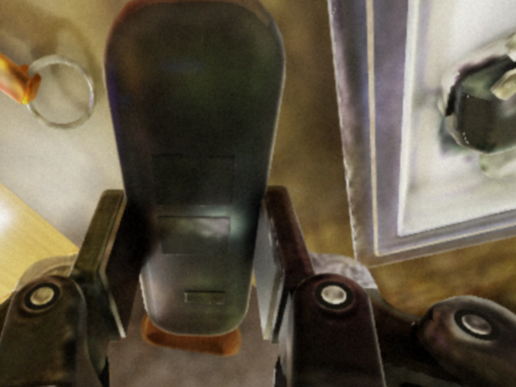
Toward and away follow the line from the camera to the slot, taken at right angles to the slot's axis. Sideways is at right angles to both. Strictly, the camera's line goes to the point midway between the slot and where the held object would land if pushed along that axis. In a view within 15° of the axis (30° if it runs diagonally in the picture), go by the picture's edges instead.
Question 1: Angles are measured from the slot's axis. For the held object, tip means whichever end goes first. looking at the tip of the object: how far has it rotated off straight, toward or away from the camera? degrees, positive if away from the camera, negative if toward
-5°
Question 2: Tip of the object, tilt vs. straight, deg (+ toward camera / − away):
5°
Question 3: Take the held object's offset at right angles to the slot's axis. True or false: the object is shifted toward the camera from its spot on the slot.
True
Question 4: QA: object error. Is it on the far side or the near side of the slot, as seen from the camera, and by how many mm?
Near side, 2 mm
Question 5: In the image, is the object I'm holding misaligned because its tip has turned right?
Yes
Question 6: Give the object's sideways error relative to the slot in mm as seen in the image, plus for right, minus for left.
+1 mm
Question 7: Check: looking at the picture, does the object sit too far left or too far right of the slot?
Too far right
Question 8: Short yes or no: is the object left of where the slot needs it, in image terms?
No
